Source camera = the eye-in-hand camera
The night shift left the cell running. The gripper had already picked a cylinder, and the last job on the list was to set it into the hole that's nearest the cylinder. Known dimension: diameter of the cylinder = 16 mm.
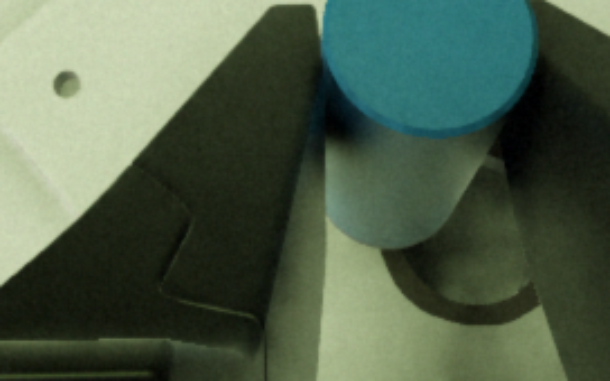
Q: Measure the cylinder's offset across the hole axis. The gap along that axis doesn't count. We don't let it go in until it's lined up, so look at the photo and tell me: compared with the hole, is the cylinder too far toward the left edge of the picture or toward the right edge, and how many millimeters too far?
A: Toward the left edge, 9.9 mm
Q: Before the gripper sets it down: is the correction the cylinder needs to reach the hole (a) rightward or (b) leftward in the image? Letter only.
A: a
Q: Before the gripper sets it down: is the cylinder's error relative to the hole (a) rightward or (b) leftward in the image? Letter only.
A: b
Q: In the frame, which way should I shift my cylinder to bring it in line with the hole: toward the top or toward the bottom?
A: bottom
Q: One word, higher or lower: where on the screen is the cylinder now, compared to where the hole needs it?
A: higher
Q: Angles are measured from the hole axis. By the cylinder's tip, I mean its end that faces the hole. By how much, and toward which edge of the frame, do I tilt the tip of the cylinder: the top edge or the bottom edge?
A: 3° toward the top edge
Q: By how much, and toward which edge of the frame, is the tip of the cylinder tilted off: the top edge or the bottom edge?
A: 3° toward the bottom edge
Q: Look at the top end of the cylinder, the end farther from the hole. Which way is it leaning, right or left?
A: Right
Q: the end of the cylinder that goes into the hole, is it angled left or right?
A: left
